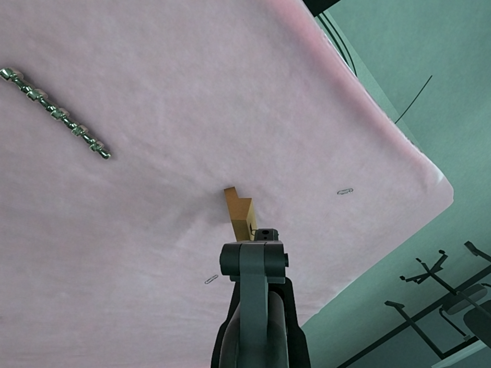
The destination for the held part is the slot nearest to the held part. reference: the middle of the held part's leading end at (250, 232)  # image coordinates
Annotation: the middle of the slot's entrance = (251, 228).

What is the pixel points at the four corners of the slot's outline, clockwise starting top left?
(250, 222), (252, 230), (251, 235), (249, 226)
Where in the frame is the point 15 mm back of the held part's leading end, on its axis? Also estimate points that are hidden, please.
(265, 233)
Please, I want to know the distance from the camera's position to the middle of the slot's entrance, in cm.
18.6 cm
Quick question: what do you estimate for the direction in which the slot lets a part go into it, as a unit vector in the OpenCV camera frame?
[-0.97, 0.04, 0.24]
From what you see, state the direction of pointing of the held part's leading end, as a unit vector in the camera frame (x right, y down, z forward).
[-0.97, 0.03, 0.25]
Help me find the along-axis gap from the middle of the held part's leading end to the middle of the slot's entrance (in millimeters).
1.1
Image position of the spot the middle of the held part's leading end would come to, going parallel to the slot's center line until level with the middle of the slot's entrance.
(249, 232)
